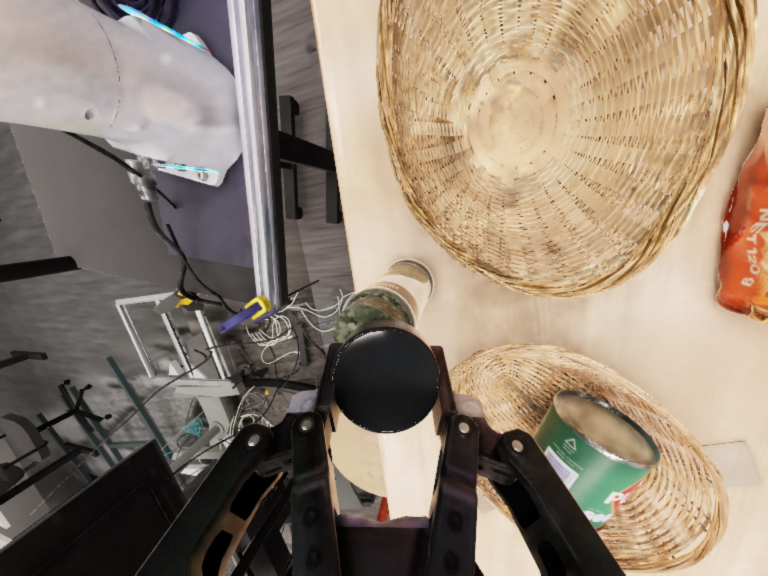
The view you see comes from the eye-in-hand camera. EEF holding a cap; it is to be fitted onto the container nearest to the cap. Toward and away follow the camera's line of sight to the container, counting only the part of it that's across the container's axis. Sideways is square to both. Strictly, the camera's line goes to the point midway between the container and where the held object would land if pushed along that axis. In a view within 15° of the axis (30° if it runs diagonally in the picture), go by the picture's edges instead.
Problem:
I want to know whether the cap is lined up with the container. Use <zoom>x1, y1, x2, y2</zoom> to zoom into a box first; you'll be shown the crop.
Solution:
<zoom>280, 250, 470, 440</zoom>
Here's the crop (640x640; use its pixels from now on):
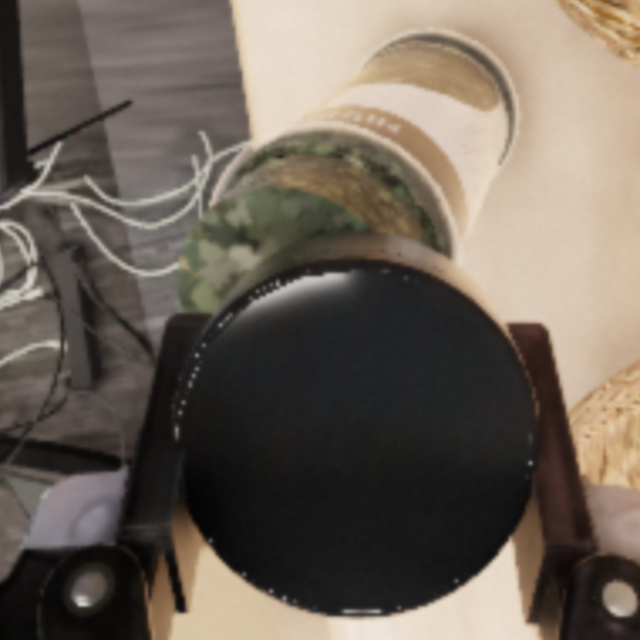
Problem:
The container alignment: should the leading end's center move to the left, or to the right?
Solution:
Left
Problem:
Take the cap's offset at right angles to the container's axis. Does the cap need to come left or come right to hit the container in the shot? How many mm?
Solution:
Left, 16.5 mm
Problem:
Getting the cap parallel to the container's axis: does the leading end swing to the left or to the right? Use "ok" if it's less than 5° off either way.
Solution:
Right
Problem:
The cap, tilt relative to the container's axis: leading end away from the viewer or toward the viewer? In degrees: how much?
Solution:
Away, 19°
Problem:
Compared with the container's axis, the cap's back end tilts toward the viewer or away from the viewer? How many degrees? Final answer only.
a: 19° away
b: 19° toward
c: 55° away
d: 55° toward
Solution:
b
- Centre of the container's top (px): [289, 303]
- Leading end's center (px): [357, 389]
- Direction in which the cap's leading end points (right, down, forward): [0.03, -0.07, 1.00]
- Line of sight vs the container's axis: 35°
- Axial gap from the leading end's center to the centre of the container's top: 9.4 mm
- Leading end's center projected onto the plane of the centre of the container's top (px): [373, 357]
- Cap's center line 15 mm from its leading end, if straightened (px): [326, 449]
